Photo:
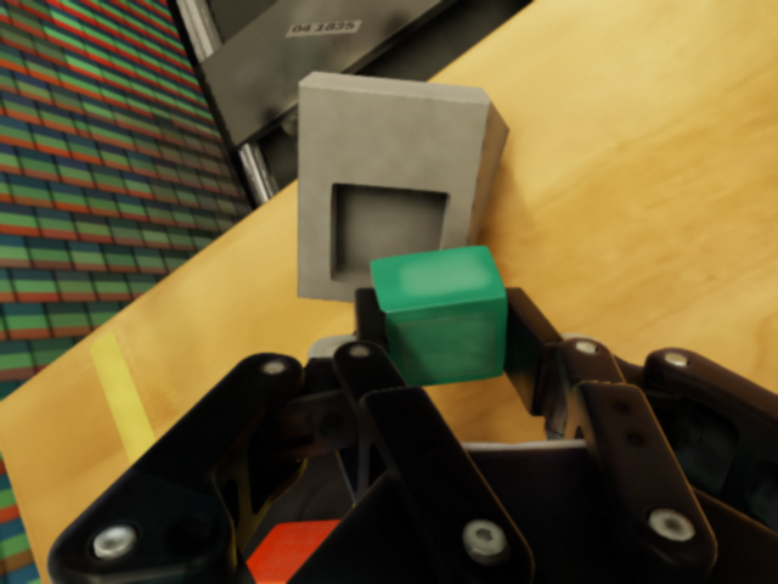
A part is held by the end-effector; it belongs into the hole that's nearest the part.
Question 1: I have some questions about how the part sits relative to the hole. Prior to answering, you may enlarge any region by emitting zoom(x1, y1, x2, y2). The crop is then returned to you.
zoom(280, 10, 660, 390)
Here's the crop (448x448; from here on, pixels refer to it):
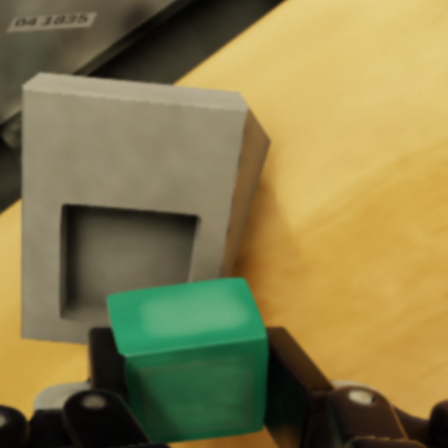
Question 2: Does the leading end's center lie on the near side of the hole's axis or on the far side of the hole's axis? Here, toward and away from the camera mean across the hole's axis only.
far side
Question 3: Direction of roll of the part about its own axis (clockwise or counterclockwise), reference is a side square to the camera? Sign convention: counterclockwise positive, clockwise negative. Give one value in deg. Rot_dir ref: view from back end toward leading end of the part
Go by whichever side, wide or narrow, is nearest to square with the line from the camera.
-6
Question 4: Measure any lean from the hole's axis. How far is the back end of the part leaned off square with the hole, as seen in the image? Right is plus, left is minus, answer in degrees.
8°
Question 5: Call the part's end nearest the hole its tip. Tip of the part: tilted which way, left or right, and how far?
8° to the left
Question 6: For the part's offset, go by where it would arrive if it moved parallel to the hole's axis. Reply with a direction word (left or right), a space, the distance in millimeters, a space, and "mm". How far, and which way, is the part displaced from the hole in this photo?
right 15.4 mm
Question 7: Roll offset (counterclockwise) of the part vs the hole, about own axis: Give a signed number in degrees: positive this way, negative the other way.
10
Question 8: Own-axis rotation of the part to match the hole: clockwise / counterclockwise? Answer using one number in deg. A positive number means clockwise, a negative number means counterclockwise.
10
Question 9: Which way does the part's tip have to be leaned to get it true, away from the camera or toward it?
Away
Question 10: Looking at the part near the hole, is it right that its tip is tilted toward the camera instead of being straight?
Yes
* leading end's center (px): (178, 332)
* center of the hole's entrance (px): (126, 269)
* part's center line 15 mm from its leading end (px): (185, 372)
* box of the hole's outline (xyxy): [57, 201, 202, 332]
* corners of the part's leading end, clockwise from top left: (105, 291), (245, 274), (242, 369), (119, 384)
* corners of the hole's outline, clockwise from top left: (61, 201), (202, 215), (185, 332), (57, 319)
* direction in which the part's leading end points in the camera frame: [-0.07, -0.66, 0.75]
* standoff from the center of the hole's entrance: 0.0212 m
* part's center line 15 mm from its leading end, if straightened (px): (178, 361)
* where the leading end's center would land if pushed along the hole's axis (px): (177, 298)
